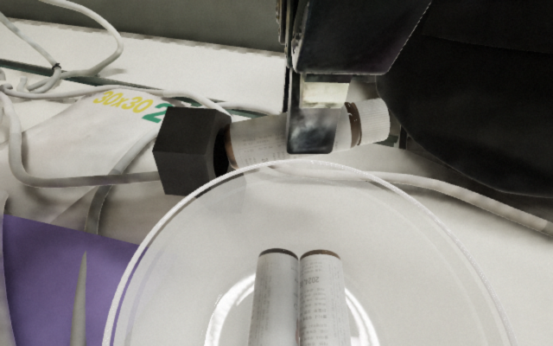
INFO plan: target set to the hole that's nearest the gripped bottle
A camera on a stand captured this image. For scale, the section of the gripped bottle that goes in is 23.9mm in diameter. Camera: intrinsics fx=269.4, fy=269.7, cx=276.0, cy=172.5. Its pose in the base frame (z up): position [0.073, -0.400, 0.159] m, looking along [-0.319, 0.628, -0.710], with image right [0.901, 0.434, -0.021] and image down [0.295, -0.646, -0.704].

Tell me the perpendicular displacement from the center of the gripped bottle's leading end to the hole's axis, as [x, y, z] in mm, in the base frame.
[0.3, -0.8, -4.3]

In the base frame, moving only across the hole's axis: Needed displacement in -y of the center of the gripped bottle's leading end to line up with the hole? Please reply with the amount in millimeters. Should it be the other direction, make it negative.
1

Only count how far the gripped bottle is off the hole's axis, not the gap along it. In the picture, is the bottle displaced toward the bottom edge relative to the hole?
No

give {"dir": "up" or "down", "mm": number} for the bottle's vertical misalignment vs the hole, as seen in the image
{"dir": "up", "mm": 4}

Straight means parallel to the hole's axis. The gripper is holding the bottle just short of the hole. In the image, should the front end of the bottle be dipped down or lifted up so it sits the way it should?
up

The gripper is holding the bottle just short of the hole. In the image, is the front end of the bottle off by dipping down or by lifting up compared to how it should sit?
down

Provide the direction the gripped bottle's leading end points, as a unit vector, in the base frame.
[-0.85, -0.51, -0.14]

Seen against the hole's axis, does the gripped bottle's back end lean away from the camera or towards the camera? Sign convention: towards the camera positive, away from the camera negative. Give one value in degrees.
-4.2

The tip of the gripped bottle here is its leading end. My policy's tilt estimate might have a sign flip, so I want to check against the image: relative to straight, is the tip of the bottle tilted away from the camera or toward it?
The tip is tilted toward the camera.

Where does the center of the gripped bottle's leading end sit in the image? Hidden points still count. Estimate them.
[229, 147]

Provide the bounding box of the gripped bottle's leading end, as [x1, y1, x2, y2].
[222, 124, 235, 169]

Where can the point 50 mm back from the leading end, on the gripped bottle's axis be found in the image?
[326, 129]

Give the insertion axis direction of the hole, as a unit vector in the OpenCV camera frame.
[-0.99, -0.08, 0.11]

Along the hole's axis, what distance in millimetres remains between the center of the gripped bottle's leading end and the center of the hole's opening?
4 mm

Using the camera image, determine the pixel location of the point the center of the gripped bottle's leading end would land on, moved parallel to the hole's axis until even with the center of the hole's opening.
[221, 146]

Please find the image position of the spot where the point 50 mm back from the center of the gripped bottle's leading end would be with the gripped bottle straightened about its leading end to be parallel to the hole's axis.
[328, 154]
